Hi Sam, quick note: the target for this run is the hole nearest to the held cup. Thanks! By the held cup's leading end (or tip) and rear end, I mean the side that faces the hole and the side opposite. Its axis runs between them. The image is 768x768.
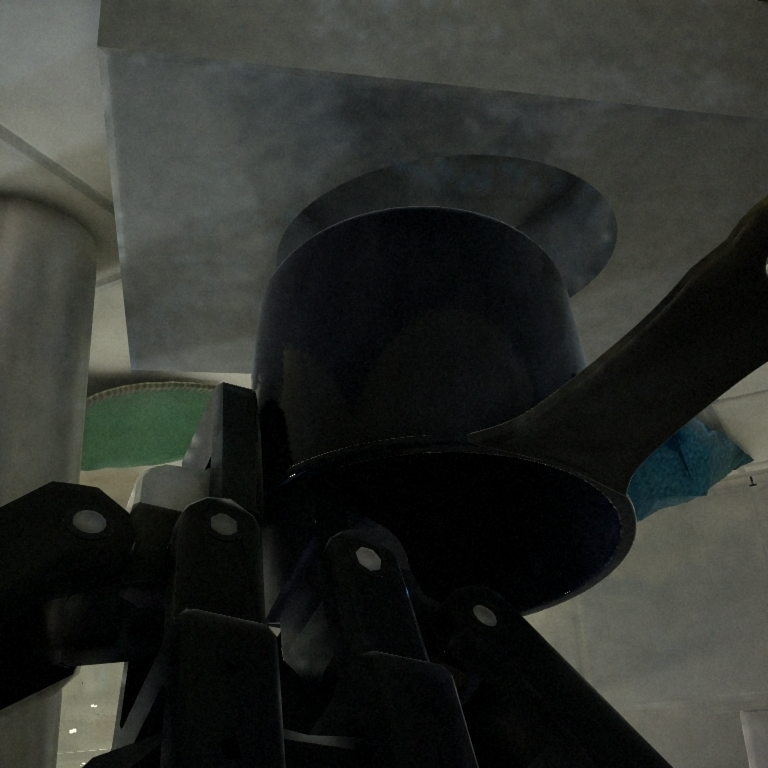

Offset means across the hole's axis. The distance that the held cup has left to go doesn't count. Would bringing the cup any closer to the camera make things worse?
No
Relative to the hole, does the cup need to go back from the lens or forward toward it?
Forward toward the lens, 3.5 mm.
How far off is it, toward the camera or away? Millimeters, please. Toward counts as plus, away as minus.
-3.5 mm
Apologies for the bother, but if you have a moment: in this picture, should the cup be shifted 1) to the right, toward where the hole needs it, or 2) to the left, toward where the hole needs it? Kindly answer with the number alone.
1
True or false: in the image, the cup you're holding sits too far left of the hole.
True
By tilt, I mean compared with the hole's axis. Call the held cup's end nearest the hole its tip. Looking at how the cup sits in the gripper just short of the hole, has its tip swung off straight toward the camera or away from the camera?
Its tip has swung 14° away from the camera.
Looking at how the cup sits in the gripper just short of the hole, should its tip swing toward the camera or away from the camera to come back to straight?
Its tip should swing 14° toward the camera.
